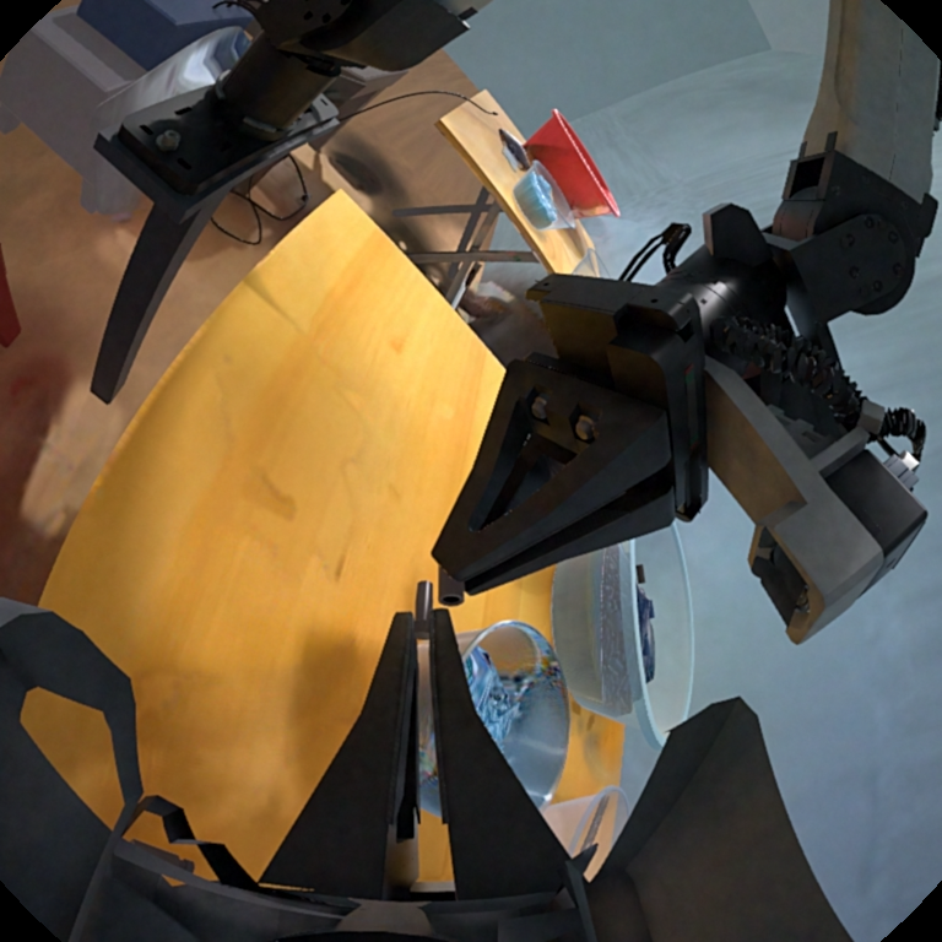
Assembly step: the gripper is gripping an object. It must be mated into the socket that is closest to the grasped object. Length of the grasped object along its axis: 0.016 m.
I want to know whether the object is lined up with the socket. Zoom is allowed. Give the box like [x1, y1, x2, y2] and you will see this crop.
[330, 500, 470, 640]
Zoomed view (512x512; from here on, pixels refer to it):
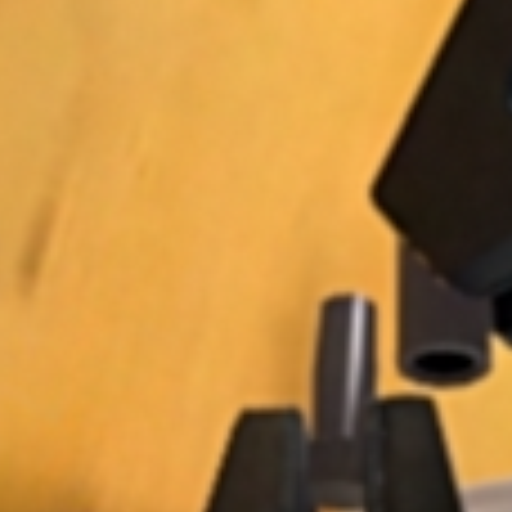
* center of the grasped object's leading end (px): [348, 306]
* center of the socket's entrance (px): [444, 366]
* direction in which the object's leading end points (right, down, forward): [-0.01, -0.74, 0.67]
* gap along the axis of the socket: 3.2 mm
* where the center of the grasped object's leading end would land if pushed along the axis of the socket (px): [350, 272]
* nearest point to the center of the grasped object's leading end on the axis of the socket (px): [443, 399]

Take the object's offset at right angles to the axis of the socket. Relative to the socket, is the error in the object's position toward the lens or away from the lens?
Toward the lens

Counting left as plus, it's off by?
8.0 mm

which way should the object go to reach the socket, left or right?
right
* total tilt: 4 degrees
